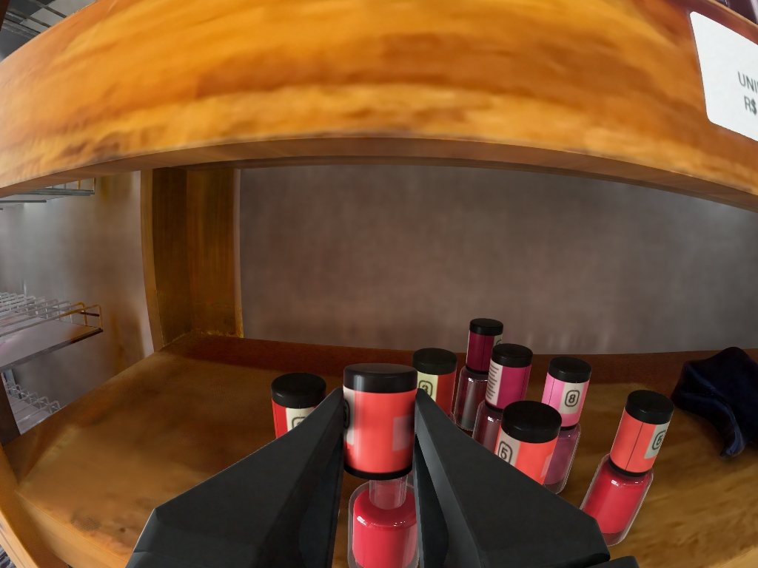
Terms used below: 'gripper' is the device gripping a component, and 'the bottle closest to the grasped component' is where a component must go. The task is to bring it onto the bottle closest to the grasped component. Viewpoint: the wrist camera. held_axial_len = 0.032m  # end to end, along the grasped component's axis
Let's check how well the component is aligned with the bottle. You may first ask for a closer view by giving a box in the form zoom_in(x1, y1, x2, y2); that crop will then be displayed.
zoom_in(260, 340, 480, 560)
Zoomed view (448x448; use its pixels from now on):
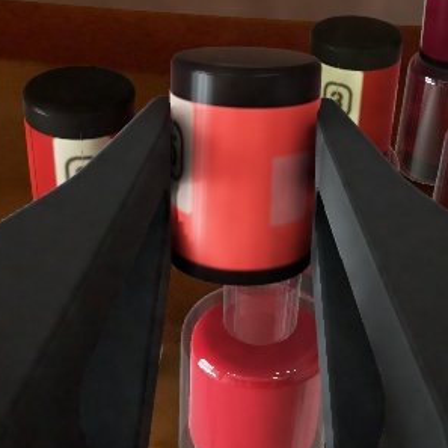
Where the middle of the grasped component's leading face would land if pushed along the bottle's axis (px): (238, 302)
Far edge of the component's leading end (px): (242, 230)
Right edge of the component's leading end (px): (310, 257)

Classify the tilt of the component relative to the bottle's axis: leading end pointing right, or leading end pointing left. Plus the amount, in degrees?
Right, 1°
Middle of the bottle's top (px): (262, 273)

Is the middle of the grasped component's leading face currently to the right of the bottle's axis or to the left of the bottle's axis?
Left

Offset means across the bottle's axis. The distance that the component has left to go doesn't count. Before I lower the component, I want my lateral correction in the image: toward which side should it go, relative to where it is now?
The right.
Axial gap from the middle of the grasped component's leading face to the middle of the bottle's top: 10 mm

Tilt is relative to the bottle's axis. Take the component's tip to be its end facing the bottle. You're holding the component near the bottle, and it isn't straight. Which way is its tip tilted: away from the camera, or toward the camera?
toward

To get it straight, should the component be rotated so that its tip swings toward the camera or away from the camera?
Away from the camera
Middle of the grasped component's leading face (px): (240, 255)
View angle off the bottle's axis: 50°
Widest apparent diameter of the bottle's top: 78 px
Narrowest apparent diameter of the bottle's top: 48 px
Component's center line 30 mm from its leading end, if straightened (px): (247, 85)

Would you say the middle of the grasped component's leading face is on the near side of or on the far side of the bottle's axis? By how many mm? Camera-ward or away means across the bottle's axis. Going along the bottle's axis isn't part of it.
Near side, 8 mm

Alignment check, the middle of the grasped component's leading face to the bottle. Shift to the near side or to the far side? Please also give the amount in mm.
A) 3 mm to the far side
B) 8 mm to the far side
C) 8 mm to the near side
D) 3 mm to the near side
B
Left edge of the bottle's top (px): (223, 271)
